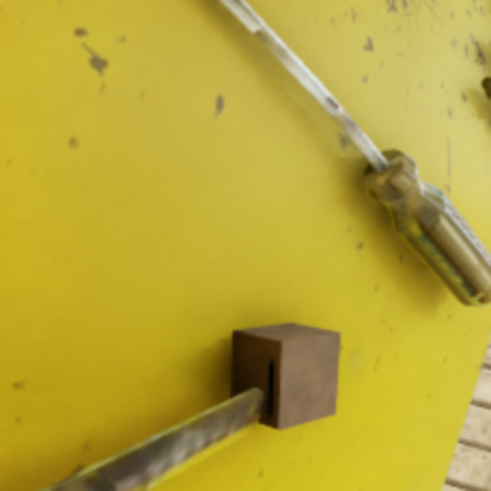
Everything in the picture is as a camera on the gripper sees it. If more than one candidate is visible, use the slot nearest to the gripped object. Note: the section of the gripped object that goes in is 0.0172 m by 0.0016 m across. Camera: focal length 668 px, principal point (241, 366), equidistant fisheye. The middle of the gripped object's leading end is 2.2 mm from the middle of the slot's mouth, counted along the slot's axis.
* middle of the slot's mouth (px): (270, 388)
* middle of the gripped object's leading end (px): (260, 405)
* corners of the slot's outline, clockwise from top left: (269, 362), (274, 364), (272, 414), (267, 412)
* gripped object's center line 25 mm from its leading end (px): (219, 427)
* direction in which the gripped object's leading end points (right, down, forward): [0.55, -0.23, 0.80]
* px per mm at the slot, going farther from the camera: 1.9
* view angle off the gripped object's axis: 36.5°
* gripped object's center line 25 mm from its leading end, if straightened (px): (204, 418)
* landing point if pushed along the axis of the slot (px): (264, 404)
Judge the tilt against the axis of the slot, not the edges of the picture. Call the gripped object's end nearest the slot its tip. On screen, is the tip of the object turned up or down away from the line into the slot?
up
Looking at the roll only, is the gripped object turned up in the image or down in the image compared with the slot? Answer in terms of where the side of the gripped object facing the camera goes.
down
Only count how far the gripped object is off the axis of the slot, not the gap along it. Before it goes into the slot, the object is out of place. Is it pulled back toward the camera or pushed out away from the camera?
Pushed out
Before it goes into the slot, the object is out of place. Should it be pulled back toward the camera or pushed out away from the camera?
Pulled back
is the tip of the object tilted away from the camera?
yes
